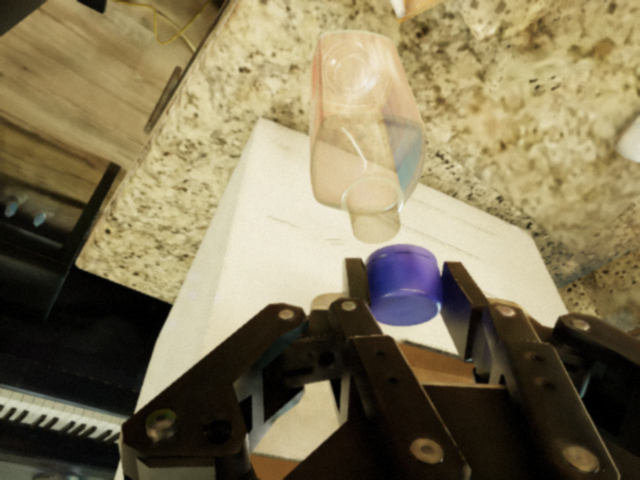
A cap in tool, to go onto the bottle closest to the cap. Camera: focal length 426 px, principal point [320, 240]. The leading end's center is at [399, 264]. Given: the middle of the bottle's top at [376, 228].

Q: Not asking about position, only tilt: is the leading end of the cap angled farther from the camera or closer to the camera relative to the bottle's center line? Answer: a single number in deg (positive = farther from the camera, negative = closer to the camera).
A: -6.5
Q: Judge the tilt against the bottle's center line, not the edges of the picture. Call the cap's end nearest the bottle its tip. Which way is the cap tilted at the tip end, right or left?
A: Right
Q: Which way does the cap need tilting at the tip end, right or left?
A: Left
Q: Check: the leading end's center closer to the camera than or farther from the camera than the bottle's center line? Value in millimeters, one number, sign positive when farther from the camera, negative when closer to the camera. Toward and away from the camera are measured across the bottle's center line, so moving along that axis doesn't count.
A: -7
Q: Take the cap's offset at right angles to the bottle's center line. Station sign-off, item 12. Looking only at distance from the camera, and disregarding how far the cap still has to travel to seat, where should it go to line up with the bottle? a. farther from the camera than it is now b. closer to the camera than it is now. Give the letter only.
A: a
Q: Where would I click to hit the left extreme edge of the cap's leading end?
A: [363, 267]
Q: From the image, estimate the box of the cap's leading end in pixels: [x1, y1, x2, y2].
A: [363, 242, 436, 283]
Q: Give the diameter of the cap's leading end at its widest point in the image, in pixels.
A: 74
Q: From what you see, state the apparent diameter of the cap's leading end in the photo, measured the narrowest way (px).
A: 40
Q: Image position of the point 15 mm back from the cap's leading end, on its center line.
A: [402, 296]
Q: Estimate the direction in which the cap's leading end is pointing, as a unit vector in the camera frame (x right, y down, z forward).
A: [0.04, -0.80, 0.60]
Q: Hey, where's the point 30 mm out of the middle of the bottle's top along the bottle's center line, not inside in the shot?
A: [384, 276]
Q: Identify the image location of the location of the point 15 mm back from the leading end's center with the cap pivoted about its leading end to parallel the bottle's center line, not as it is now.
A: [405, 293]
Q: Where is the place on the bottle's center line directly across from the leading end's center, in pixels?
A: [384, 278]
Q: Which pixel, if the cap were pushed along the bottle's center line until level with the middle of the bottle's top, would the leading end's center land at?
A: [389, 214]
